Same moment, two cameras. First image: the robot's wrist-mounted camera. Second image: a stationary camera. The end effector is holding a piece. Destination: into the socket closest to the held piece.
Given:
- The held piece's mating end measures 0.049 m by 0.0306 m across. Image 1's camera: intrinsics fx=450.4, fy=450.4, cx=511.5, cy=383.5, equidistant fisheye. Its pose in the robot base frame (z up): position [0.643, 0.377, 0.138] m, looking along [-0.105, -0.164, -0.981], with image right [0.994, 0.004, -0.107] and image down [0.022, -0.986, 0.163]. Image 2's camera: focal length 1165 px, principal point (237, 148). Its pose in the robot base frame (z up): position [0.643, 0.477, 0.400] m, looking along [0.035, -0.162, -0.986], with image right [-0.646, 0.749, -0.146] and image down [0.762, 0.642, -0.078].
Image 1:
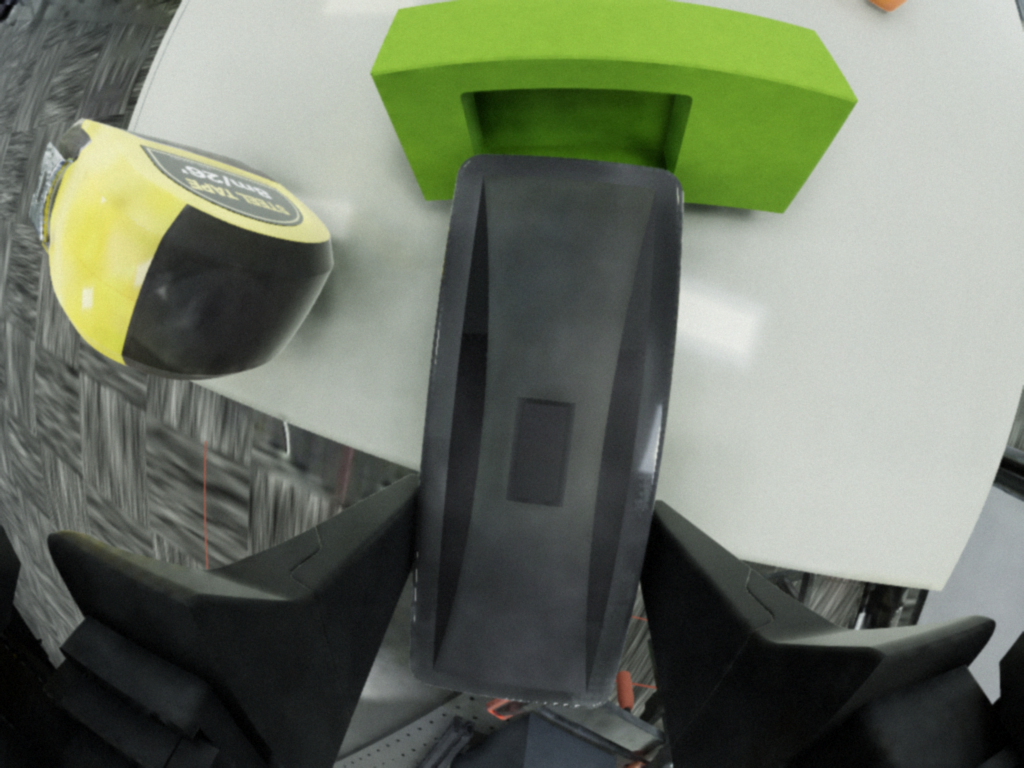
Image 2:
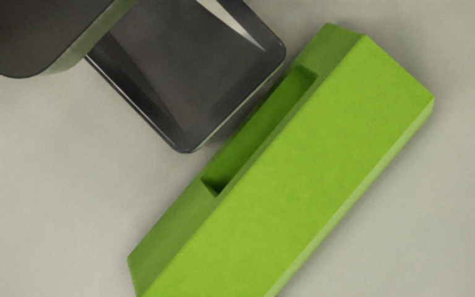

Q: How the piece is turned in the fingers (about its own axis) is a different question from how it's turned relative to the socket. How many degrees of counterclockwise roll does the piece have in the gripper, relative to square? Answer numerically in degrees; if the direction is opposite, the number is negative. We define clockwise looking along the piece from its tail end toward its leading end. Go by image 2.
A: 4.6
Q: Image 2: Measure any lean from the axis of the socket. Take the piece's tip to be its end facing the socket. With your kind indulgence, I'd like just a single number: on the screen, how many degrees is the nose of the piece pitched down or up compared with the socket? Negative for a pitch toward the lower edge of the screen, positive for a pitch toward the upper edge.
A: -5.3°
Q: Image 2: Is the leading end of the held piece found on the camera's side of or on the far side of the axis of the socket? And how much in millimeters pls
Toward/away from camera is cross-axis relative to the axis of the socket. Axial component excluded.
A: Far side, 9.0 mm
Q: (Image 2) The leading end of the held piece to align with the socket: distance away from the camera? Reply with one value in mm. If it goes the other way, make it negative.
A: -9.0
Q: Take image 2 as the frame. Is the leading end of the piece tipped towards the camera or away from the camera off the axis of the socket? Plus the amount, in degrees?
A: Towards, 14.4°
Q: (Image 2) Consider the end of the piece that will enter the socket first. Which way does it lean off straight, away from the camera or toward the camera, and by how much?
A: Toward the camera, 14.4°
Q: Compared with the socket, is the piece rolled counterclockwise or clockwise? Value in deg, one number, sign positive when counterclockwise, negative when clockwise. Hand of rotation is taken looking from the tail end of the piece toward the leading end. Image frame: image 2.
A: -0.1
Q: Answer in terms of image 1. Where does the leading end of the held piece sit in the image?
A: (573, 184)
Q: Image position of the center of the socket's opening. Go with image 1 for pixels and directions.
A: (577, 139)
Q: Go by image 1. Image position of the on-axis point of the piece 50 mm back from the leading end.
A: (552, 392)
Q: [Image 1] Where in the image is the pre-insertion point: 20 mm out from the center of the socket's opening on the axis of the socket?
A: (580, 205)
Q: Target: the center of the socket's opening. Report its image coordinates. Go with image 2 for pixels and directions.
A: (257, 129)
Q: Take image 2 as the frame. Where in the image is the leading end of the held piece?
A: (238, 108)
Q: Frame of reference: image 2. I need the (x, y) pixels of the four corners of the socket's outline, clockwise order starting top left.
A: (298, 63), (320, 75), (213, 200), (200, 178)
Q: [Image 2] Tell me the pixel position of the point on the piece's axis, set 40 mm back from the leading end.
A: (151, 20)
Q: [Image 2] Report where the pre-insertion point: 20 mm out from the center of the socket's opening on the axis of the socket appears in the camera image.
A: (210, 89)
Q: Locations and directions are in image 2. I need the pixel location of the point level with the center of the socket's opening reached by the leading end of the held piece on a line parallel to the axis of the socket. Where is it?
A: (254, 122)
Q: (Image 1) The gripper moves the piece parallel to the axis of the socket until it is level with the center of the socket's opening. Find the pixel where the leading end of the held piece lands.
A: (572, 163)
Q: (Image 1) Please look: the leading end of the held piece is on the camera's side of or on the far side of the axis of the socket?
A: Far side
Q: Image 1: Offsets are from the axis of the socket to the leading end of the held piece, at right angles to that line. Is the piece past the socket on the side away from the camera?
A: Yes
